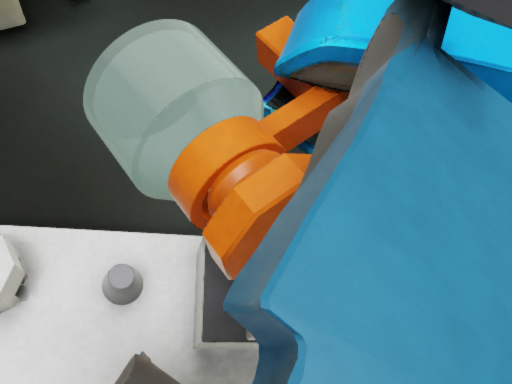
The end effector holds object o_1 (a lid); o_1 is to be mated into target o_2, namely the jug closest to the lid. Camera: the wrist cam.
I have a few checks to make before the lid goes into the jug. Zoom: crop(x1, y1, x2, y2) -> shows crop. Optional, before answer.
crop(180, 100, 340, 260)
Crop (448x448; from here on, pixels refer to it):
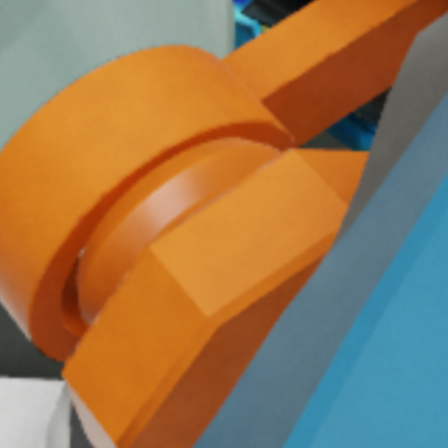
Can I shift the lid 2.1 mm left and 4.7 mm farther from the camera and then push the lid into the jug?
Yes. It's already straight, so go ahead.
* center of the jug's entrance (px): (169, 247)
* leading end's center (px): (174, 226)
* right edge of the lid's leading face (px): (267, 146)
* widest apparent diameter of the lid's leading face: 245 px
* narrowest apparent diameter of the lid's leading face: 113 px
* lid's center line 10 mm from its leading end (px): (224, 285)
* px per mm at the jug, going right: 8.3
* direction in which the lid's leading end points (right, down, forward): [-0.59, -0.69, 0.43]
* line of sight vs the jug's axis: 63°
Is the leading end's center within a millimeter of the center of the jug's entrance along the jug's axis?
yes
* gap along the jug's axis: 0.6 mm
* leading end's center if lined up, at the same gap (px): (172, 251)
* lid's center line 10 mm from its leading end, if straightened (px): (224, 284)
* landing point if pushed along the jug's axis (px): (171, 222)
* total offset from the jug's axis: 5.1 mm
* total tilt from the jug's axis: 0°
